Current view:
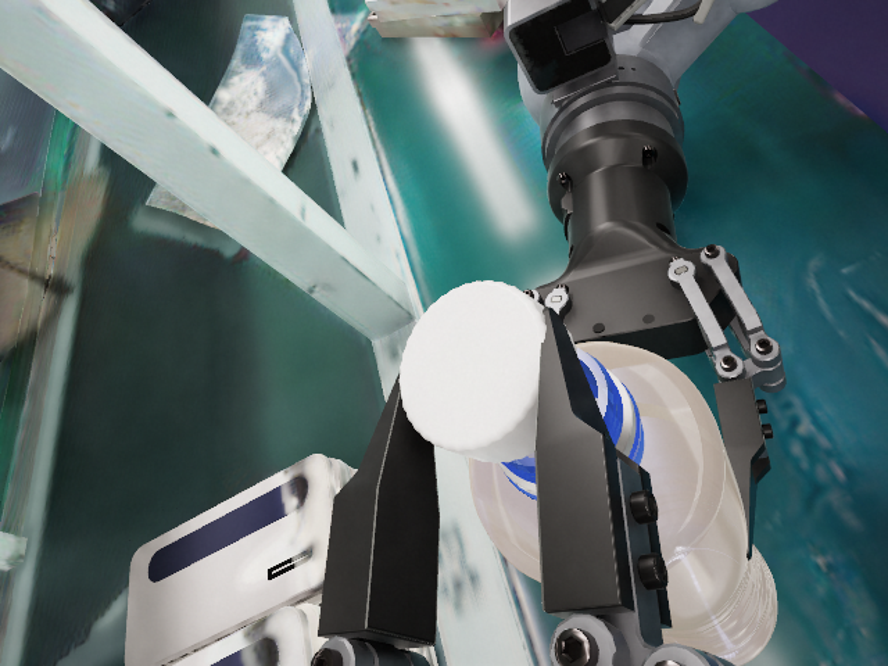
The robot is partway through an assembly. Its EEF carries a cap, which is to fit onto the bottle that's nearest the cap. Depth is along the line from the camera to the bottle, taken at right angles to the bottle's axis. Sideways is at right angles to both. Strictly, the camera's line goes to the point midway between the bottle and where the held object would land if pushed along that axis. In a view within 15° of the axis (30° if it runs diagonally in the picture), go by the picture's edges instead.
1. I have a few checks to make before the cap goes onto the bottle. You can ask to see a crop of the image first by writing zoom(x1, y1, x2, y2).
zoom(390, 200, 680, 490)
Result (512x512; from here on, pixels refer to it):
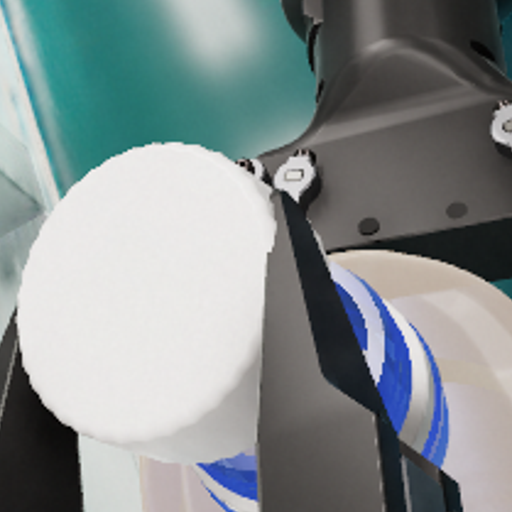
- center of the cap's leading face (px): (200,318)
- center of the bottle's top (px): (265,356)
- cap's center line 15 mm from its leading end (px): (135,285)
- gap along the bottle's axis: 5.9 mm
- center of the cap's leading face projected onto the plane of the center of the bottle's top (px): (218,338)
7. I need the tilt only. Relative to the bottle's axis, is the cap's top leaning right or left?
left
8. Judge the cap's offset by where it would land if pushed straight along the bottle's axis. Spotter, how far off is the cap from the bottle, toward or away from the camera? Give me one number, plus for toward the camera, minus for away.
-6.8 mm
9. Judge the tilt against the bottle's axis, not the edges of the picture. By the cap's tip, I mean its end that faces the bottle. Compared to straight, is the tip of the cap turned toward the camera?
No
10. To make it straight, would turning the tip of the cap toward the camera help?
Yes
